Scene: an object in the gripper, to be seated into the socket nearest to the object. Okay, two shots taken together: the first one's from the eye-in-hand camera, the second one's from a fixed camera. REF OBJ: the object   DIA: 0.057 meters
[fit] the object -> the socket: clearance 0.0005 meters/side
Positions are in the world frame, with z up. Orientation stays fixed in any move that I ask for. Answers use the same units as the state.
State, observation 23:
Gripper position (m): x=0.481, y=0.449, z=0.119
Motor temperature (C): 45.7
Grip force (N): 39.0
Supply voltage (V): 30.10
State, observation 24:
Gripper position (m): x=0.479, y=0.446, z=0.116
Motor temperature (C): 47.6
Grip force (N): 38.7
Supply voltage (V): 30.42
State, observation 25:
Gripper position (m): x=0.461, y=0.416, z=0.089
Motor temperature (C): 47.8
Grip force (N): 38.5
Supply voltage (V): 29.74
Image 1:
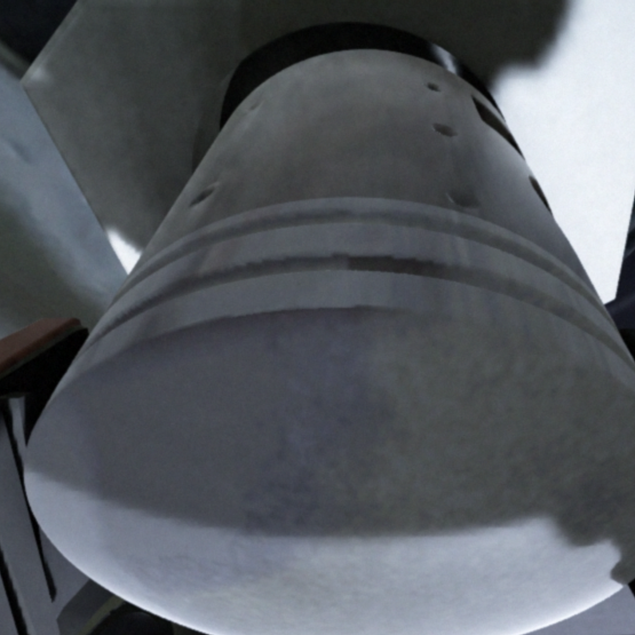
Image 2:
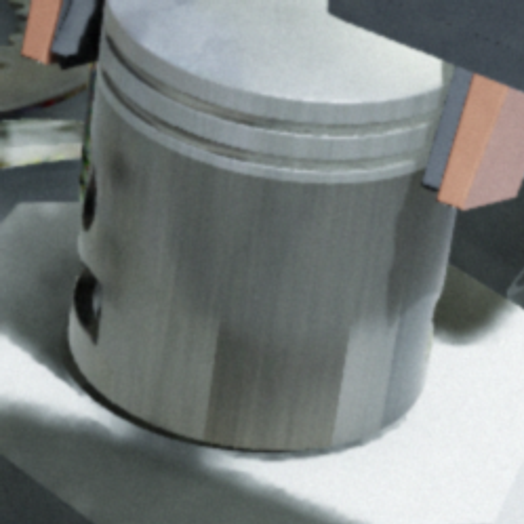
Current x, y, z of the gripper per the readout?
x=0.461, y=0.416, z=0.089
